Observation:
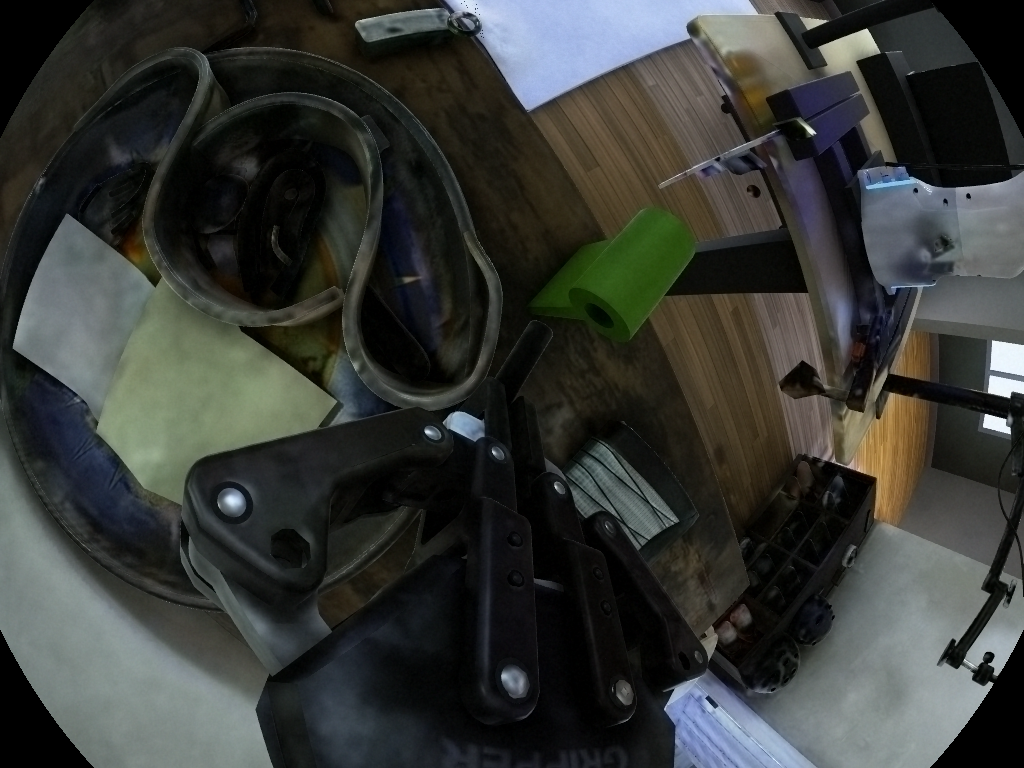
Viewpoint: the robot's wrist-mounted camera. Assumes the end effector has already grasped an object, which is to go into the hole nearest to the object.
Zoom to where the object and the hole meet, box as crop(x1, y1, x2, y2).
crop(470, 210, 680, 420)
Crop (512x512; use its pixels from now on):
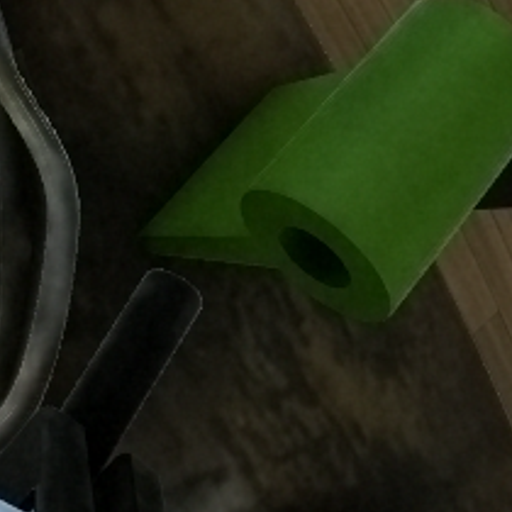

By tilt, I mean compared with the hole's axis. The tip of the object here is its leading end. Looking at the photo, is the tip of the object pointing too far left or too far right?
It's pointing too far left.

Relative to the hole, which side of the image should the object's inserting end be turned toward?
Right

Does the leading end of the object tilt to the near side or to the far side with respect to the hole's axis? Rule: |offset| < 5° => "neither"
neither

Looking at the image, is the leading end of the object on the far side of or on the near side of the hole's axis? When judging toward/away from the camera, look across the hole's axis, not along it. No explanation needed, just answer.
Near side

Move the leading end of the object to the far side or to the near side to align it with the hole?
Far side

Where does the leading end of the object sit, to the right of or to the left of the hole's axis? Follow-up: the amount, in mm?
14 mm left

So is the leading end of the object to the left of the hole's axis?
Yes
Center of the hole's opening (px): (313, 257)
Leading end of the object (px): (178, 282)
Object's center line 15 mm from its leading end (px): (127, 363)
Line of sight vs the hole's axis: 68.2°
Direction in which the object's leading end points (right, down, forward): [0.53, -0.85, 0.07]
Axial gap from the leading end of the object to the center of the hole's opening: 19 mm
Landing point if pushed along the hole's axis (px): (256, 194)
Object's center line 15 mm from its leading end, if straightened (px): (115, 354)
